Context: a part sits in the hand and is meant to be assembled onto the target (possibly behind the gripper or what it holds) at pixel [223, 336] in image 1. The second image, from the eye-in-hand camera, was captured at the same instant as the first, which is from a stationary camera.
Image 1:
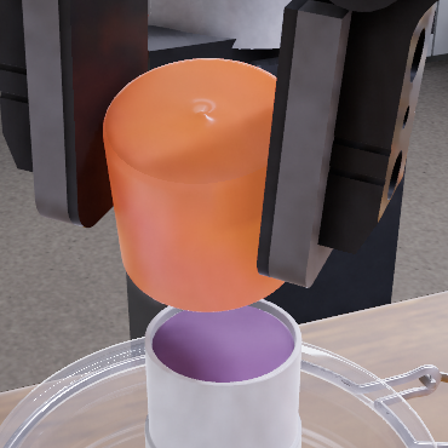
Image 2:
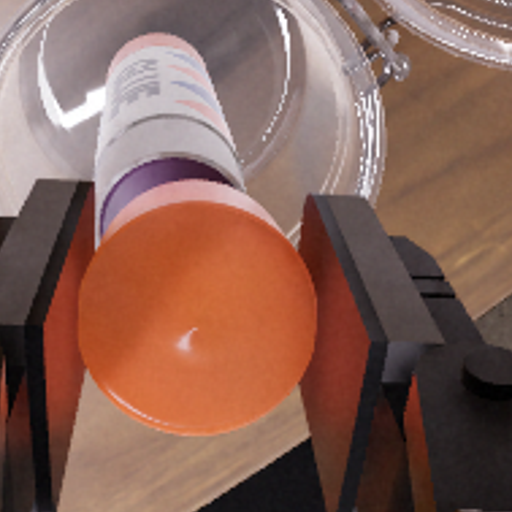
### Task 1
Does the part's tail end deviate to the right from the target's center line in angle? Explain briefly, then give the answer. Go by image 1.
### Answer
Leading end at (211, 243)
20 mm back along its center line: (203, 142)
If it were straight, that would be at (209, 121)
The difference has a component of 5.9 px to the left
At about 7.24 px/mm, that's 5.9 / 7.24 = 0.8 mm
Its tail end leans asin(0.8 / 20) = 2° that way, so its leading end points to the right
So: no
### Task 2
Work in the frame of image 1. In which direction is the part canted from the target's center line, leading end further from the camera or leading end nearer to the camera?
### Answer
further
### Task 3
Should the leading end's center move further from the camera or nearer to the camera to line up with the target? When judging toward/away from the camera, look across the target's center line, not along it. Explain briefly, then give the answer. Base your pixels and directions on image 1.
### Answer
Image 1: leading end at (211, 243), target at (223, 336)
Image 2: leading end at (193, 278), target at (172, 228)
Let g be the gap along the axis, d the offset away from image 1's camera, and s the offset to the right in image 1
s ≈ -1.8 mm
In image 1 it looks 14.0 mm out along the axis: 0.8 g + 0.59 d = 14.0
In image 2 it looks 7.2 mm out along the axis: 0.4 g + 0.89 d + 0.21 s = 7.2
Solving: g = 16.8 mm, d = 1.0 mm
So: nearer
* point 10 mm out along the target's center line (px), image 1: (223, 283)
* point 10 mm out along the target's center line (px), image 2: (175, 256)
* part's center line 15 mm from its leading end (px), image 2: (195, 304)
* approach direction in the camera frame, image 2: [-0.10, -0.43, 0.90]
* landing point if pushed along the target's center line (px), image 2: (186, 230)
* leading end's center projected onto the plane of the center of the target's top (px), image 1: (211, 332)
